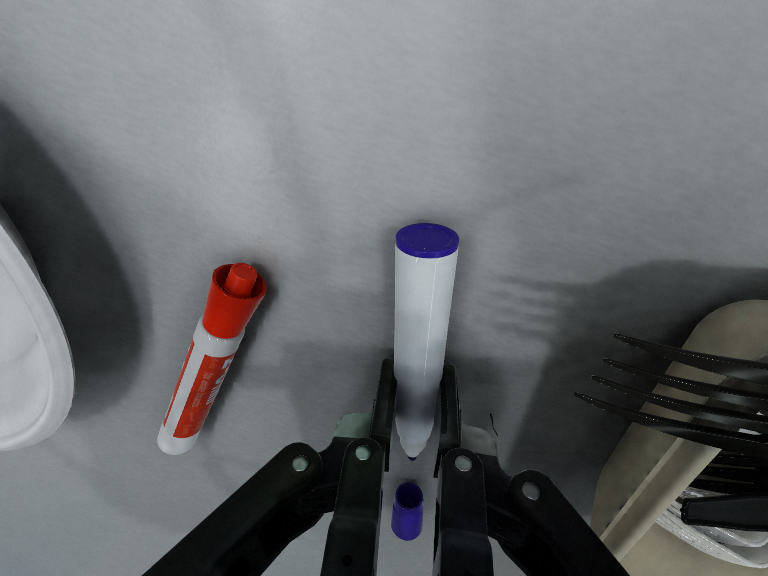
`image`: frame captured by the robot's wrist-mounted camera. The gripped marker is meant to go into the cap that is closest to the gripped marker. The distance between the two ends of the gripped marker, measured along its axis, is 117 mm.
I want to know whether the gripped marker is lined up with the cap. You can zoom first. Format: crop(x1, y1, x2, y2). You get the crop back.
crop(320, 410, 450, 540)
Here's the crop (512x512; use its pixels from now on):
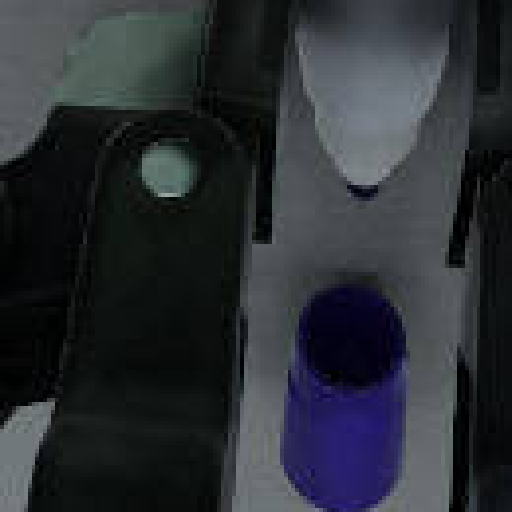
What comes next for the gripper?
It's lined up and straight, so slide it straight in.
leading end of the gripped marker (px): [365, 190]
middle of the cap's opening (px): [351, 336]
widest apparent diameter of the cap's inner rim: 98 px
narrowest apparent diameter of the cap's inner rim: 91 px
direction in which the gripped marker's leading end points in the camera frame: [0.00, 0.82, 0.58]
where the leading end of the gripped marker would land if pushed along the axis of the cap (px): [352, 336]
